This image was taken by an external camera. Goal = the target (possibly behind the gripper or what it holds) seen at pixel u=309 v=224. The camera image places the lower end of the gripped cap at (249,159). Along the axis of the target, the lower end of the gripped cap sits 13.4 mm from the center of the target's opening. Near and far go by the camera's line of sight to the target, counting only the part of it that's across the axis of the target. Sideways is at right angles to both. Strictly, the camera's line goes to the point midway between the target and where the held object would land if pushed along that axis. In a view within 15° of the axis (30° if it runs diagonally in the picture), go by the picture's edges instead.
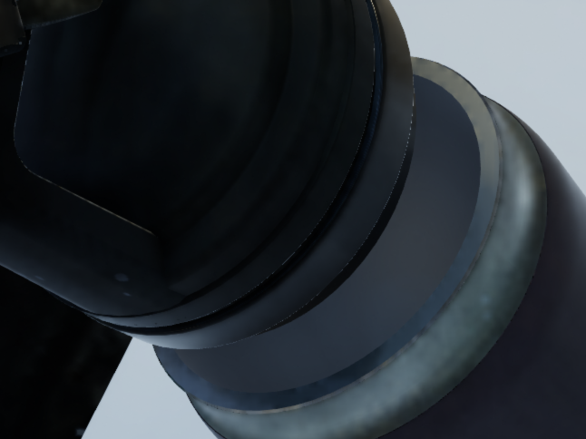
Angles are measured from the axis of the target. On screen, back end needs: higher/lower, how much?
Higher, 8°
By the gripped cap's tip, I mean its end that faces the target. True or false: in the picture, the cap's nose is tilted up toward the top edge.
True
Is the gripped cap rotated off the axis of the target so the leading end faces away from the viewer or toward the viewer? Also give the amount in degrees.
away, 11°
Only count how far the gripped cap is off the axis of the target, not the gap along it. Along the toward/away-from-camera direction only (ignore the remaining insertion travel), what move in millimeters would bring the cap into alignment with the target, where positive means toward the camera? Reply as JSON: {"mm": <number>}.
{"mm": 9.8}
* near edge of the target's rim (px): (408,323)
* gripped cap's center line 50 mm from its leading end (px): (69,43)
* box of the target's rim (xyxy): [160, 69, 479, 392]
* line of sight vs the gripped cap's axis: 42°
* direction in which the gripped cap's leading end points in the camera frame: [0.57, 0.26, 0.78]
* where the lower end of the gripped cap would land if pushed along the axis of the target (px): (288,198)
